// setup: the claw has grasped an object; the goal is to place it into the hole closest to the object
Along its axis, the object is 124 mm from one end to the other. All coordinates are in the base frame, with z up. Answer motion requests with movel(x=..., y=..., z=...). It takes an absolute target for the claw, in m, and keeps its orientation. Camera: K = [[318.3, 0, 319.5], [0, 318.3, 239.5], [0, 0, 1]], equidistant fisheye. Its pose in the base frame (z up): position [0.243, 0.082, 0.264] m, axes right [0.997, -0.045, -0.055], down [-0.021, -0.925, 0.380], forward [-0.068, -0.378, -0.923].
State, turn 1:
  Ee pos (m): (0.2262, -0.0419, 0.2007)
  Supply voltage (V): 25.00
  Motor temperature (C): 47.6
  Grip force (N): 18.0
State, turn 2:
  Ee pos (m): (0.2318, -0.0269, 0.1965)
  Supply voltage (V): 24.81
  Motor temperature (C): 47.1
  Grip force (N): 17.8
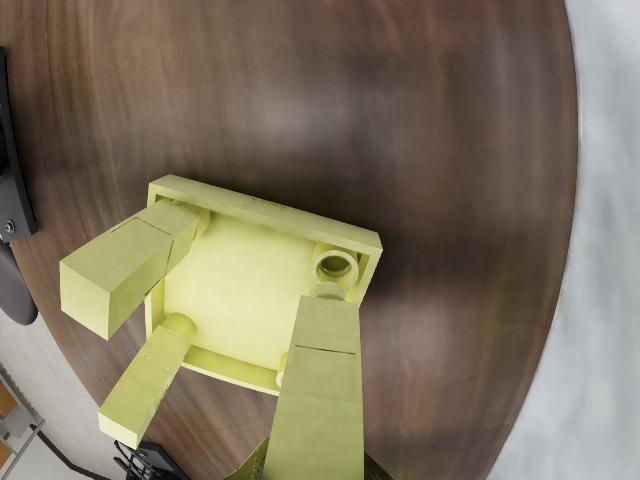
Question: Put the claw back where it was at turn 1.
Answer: movel(x=0.2262, y=-0.0419, z=0.2007)
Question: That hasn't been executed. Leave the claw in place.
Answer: movel(x=0.2318, y=-0.0269, z=0.1965)
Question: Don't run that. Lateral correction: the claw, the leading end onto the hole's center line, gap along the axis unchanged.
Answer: movel(x=0.2353, y=-0.0240, z=0.1965)
